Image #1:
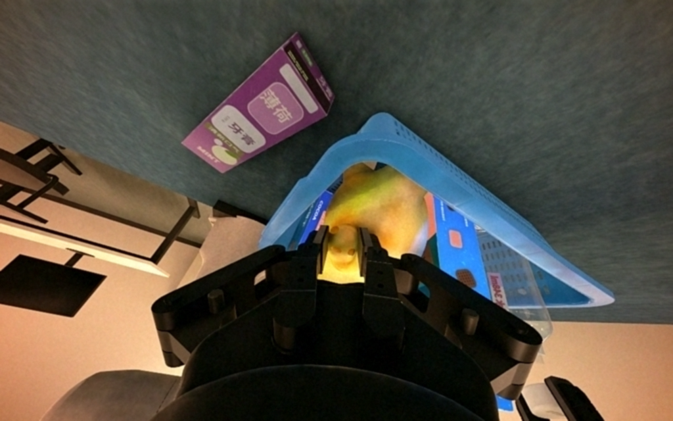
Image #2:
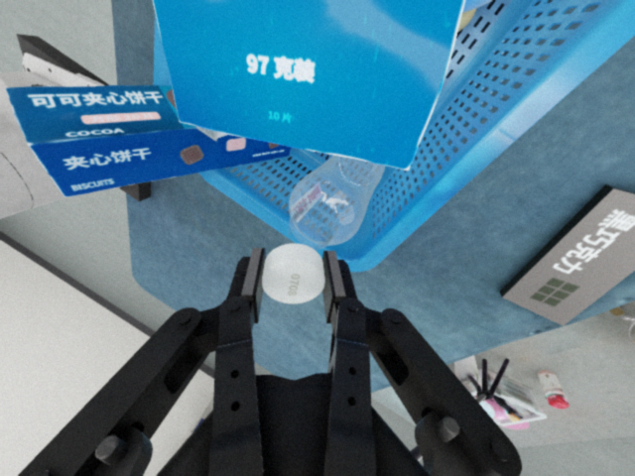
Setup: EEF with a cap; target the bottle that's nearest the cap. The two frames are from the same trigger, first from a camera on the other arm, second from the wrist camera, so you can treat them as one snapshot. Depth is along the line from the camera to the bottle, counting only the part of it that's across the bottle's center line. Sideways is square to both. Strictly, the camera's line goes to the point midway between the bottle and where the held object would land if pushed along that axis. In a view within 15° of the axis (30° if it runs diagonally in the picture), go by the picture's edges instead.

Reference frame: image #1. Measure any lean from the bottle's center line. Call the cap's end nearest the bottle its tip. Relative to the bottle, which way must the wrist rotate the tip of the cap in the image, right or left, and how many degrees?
Right, 17 degrees

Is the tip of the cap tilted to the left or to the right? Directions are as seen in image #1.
The tip is tilted to the left.

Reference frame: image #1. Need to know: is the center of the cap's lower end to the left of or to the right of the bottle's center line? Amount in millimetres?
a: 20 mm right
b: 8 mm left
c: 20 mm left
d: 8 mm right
d

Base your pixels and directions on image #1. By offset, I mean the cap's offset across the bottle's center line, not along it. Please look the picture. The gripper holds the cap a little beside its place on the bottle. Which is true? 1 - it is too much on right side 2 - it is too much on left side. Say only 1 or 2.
1

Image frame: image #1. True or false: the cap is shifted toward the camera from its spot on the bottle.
False

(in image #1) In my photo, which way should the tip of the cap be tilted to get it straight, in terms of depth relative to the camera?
Toward the camera

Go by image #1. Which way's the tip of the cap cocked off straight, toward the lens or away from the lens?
Away

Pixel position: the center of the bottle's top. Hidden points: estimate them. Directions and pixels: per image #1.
[524, 360]

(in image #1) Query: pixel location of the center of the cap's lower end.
[542, 389]

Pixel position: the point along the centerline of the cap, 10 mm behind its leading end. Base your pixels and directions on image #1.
[550, 403]

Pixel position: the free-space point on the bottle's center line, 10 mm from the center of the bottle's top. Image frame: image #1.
[528, 373]

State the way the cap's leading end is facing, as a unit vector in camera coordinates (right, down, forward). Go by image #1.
[0.12, -0.53, 0.84]

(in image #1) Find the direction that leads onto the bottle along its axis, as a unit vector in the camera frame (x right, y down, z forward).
[0.20, -0.82, 0.54]

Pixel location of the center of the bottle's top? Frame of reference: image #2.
[307, 234]

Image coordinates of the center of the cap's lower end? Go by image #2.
[294, 264]

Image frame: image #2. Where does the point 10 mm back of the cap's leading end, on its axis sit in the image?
[293, 276]

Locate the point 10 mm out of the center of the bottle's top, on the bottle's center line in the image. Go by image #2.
[301, 242]

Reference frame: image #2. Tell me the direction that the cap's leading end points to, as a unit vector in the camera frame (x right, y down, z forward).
[-0.07, -0.60, 0.80]

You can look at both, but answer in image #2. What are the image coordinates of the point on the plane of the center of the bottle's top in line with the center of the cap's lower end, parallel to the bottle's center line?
[306, 246]

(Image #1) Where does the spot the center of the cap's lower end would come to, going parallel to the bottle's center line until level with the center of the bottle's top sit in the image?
[535, 363]
